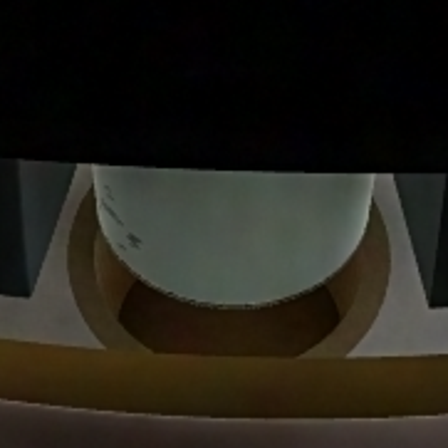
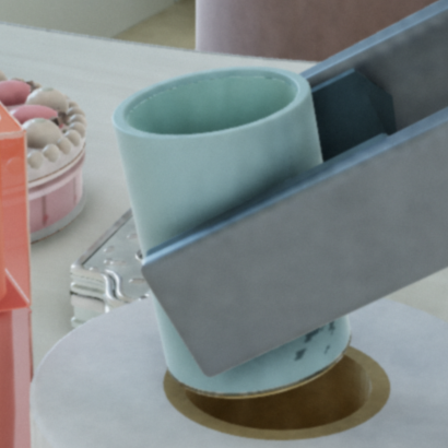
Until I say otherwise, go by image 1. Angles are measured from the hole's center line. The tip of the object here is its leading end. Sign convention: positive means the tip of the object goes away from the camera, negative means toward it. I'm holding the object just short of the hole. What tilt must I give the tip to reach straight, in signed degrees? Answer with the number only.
11.2

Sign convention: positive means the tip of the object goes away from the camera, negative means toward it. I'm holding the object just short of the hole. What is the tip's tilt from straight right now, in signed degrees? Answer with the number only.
-11.2

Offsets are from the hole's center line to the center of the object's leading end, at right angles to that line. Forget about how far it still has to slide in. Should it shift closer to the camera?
Yes
